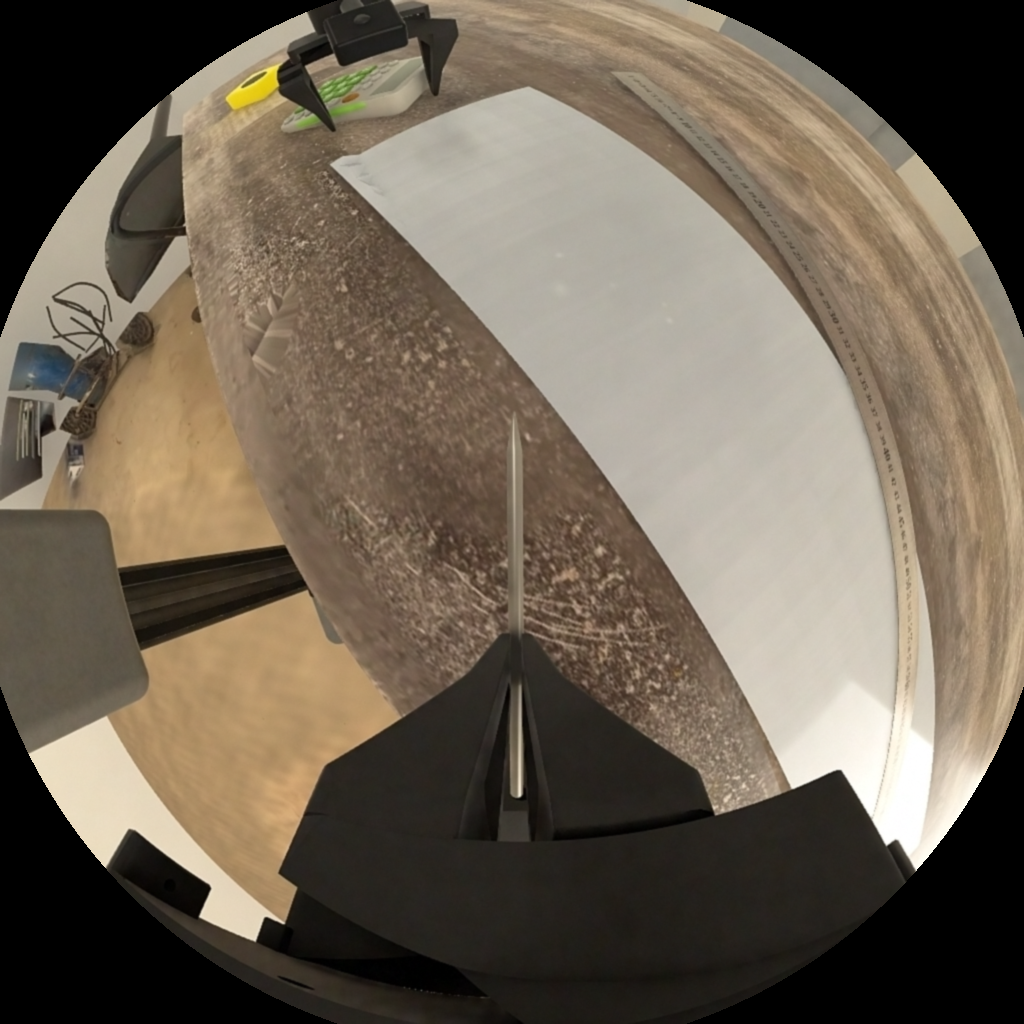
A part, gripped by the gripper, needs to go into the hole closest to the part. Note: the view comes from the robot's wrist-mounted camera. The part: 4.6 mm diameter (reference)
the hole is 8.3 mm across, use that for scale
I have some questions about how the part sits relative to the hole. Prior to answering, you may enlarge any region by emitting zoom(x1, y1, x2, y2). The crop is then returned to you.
zoom(470, 740, 590, 860)
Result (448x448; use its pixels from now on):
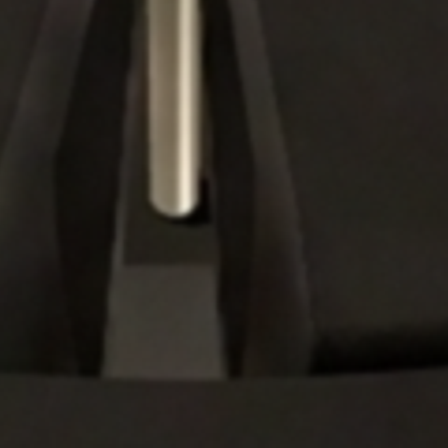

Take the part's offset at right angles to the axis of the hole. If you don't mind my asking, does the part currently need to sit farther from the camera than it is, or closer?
farther

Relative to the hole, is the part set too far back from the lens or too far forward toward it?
Too far forward toward the lens, 7 mm.
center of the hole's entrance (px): [194, 201]
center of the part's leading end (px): [174, 204]
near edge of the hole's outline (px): [195, 227]
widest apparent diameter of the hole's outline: 79 px
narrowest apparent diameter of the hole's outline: 49 px
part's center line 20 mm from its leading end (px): [174, 56]
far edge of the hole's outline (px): [193, 177]
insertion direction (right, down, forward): [0.03, 1.00, 0.00]
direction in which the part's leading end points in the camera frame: [0.01, 1.00, 0.01]
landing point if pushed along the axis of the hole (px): [176, 243]
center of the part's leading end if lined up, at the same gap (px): [193, 162]
